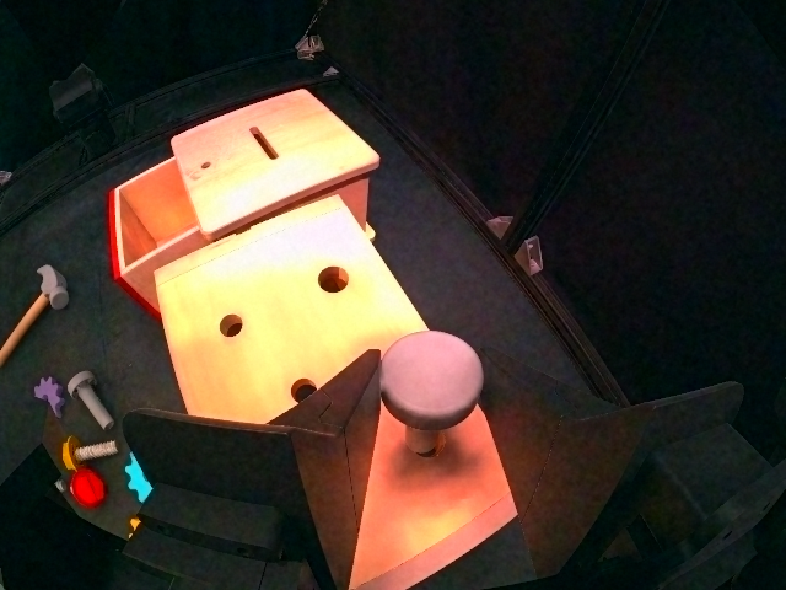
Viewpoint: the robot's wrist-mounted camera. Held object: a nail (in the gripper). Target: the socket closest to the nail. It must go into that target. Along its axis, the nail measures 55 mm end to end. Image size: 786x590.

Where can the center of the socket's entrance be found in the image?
(428, 440)
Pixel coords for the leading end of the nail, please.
(421, 438)
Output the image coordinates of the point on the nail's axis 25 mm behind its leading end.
(425, 413)
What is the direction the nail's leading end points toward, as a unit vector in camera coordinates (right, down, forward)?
[0.00, 0.73, 0.68]
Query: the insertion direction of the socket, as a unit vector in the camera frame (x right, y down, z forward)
[-0.11, 0.48, 0.87]
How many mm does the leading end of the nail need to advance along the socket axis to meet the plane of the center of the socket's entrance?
Hard to tell from nearly end-on: probably 0 to 8 mm. A side view would help.
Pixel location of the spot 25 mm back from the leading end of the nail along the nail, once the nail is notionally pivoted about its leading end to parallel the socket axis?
(434, 433)
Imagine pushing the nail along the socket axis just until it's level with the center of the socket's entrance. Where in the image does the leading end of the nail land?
(419, 439)
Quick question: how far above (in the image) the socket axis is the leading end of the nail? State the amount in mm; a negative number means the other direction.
0.5
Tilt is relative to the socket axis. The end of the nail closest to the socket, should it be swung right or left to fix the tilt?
It should be swung left.
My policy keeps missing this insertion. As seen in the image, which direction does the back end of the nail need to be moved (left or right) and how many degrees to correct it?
Right, 6 degrees
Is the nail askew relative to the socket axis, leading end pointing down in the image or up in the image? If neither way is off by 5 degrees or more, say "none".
Down
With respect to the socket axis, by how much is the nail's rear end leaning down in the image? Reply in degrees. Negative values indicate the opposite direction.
-18
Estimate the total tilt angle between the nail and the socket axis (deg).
20
